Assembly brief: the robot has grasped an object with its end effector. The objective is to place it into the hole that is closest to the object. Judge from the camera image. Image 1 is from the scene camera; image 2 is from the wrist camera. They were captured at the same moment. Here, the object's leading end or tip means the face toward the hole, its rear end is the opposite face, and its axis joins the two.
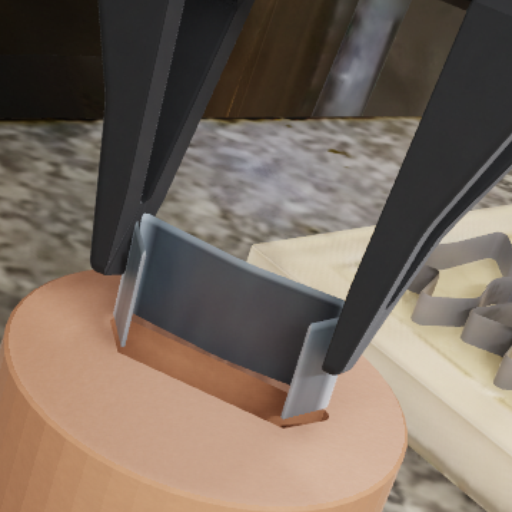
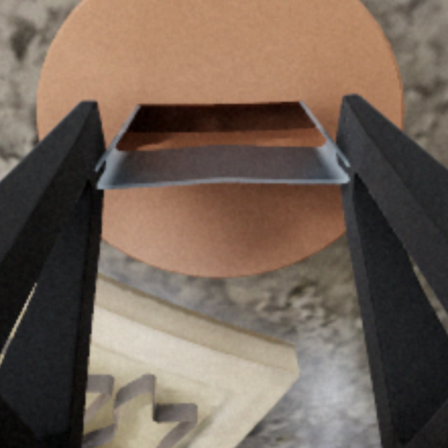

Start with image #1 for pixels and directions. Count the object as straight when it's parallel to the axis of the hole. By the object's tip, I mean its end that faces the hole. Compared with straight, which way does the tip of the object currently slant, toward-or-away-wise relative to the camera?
Away from the camera
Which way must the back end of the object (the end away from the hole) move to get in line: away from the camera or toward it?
Away from the camera
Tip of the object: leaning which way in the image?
Right
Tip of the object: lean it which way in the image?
Left
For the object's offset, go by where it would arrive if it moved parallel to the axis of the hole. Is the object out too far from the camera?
No
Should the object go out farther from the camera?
Yes
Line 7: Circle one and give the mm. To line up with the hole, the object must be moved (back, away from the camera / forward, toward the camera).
Back, away from the camera, 1.7 mm
